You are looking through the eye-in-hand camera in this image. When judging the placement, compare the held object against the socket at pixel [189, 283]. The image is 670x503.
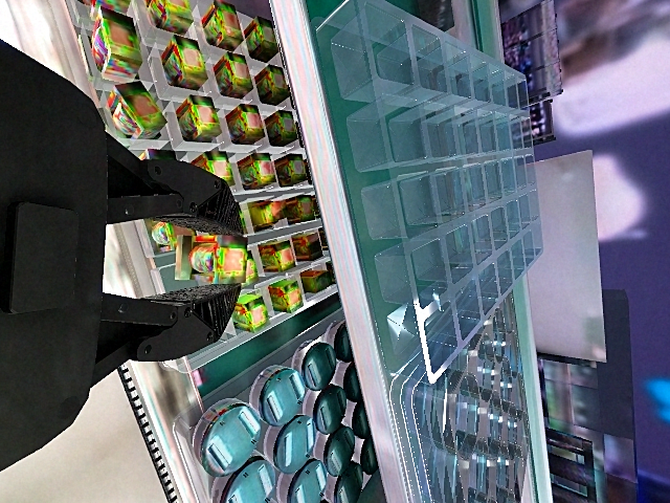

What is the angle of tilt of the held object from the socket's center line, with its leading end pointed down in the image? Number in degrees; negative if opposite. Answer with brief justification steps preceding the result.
Leading end at (196, 257)
50 mm back along its center line: (232, 259)
If it were straight, that would be at (226, 254)
The difference has a component of 5.4 px down in the image
At about 1.48 px/mm, that's 5.4 / 1.48 = 3.6 mm
Its rear end leans asin(3.6 / 50) = 4° that way, so its leading end points up in the image
So: -4
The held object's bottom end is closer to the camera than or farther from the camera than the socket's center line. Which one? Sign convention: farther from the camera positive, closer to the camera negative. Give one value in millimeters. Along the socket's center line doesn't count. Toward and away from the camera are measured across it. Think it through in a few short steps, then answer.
Leading end at (196, 257), socket at (189, 283)
Gap along the axis ≈ 36.2 mm
Pushed straight in, it lands at (180, 259)
Its miss has a component of 9.3 px closer to the camera
Scale that way ≈ 1.21 px/mm
Offset = 9.3 / 1.21 = 7.7 mm
So: -7.7
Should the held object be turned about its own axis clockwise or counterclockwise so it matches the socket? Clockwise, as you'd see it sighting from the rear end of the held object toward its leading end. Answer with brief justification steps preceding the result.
Across its leading end, its midline runs from (195, 273) to (197, 241)
Matched to the socket, that would run from (200, 273) to (192, 241)
So it's rolled about 16° clockwise
So: counterclockwise
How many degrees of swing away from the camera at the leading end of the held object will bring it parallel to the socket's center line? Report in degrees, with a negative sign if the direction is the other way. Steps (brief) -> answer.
If it were straight, the held object would be seen about 21° from end-on
It's seen about 26° from end-on
Its rear end leans 26 - 21 = 5° farther from the camera, so its leading end points closer to the camera
So: +5
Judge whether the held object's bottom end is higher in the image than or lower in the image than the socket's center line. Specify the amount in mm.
higher, 21.5 mm
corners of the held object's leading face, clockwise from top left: (176, 239), (216, 242), (214, 273), (175, 274)
